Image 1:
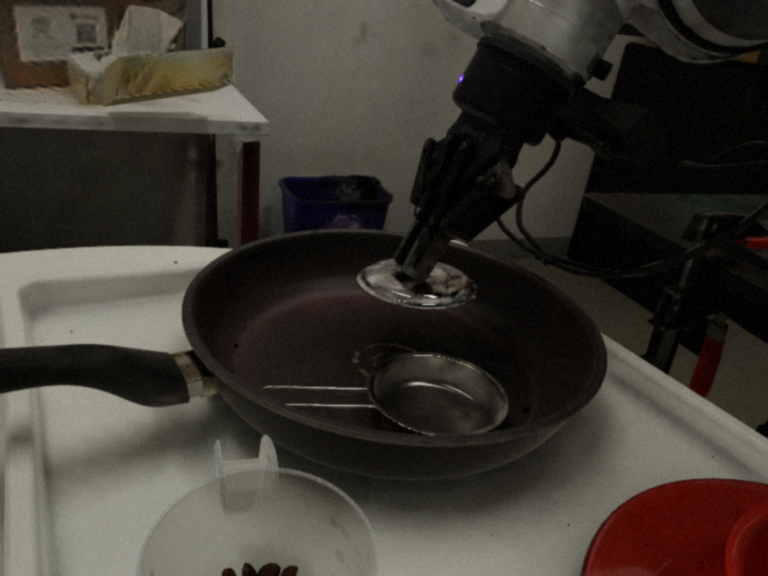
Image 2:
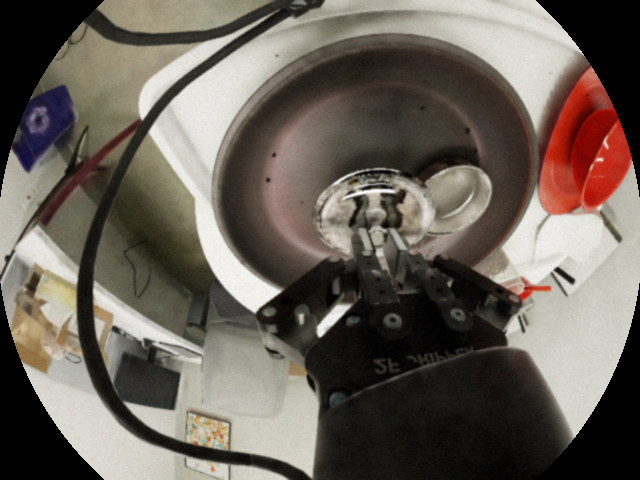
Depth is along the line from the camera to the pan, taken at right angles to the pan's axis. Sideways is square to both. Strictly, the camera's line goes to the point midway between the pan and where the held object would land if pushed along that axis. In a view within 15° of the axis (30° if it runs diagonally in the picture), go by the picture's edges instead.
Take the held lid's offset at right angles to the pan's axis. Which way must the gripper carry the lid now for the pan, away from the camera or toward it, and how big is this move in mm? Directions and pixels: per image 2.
Away from the camera, 30 mm.
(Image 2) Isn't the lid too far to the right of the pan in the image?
No
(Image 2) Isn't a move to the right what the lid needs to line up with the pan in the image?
Yes
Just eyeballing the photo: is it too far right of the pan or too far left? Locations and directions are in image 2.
It's too far left.
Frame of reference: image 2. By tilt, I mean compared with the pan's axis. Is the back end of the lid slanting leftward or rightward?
It slants leftward.
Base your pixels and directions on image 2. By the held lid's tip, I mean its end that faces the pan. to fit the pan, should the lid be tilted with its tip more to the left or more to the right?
left
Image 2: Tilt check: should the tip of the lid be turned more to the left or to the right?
left
